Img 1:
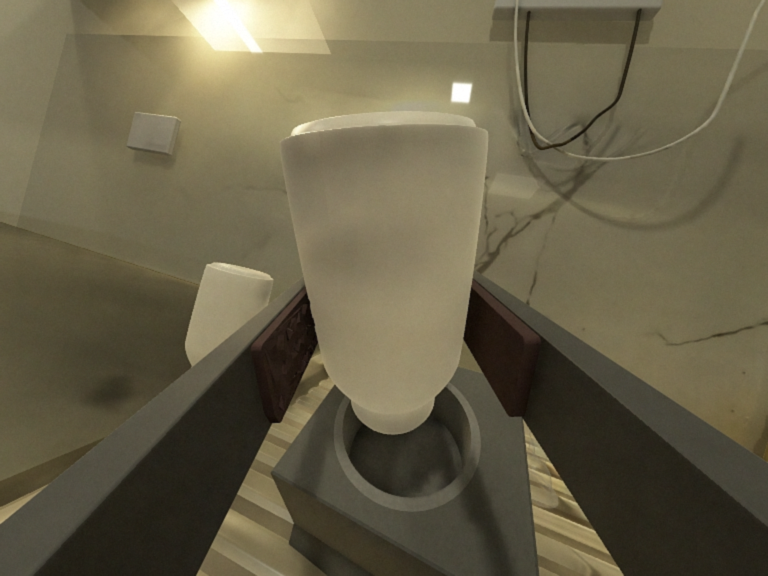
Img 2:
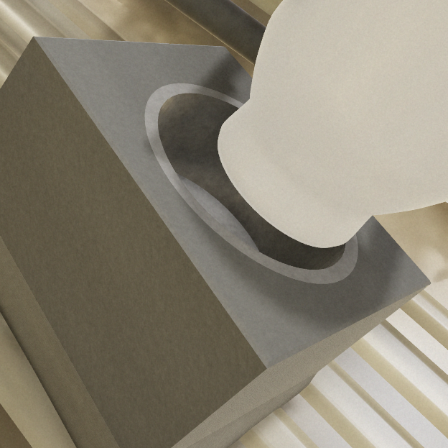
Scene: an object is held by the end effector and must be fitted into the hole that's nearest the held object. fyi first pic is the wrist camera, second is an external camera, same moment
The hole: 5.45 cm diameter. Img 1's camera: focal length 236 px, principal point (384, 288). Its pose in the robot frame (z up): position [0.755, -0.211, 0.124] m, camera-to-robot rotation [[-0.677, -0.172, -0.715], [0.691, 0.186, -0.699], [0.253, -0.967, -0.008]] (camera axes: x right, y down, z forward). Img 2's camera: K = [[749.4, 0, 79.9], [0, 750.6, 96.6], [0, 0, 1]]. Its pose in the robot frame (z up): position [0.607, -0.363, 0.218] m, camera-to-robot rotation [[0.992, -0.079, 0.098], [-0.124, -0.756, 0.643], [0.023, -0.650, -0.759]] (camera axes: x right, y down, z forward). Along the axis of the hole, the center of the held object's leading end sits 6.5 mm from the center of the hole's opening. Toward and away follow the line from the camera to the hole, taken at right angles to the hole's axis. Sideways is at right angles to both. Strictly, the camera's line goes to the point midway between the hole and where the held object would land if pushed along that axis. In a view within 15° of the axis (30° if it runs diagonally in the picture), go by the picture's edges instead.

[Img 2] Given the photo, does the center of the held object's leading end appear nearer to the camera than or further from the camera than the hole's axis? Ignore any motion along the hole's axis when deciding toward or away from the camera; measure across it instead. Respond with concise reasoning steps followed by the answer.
Img 2: leading end at (281, 182), hole at (253, 173)
Img 1: leading end at (392, 395), hole at (405, 419)
Let g be the gap along the axis, d the offset away from img 2's camera, and s the offset to the right in img 2
s ≈ 5.9 mm
In img 2 it looks 2.7 mm out along the axis: 0.89 g + 0.45 d - 0.01 s = 2.7
In img 1 it looks 9.2 mm out along the axis: 0.55 g - 0.83 d - 0.01 s = 9.2
Solving: g = 6.5 mm, d = -6.8 mm
Answer: nearer
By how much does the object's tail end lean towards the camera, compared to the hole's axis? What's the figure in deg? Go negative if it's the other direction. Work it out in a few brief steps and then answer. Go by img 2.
If it were straight, the object would be seen about 64° from end-on
It's seen about 63° from end-on
Its tail end leans 64 - 63 = 1° nearer to the camera, so its leading end points further from the camera
Answer: 1
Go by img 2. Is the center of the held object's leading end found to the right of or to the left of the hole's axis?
right
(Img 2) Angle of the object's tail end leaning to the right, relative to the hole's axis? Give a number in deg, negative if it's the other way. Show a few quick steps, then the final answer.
Leading end at (281, 182)
30 mm back along its center line: (375, 91)
If it were straight, that would be at (373, 89)
The difference has a component of 2.9 px to the right
At about 5.06 px/mm, that's 2.9 / 5.06 = 0.6 mm
Its tail end leans asin(0.6 / 30) = 1° that way, so its leading end points to the left
Answer: 1
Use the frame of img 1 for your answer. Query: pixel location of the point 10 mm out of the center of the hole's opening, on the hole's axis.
(405, 404)
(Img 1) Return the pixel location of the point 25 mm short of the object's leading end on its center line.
(390, 352)
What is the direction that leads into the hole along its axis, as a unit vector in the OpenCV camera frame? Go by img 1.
[0.03, 0.89, 0.46]
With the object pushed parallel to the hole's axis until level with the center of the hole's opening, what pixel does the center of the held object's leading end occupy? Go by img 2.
(263, 201)
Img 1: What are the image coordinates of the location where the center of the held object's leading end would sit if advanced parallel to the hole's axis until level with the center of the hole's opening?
(392, 404)
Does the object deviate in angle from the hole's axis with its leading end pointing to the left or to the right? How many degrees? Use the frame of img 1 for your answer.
1° right
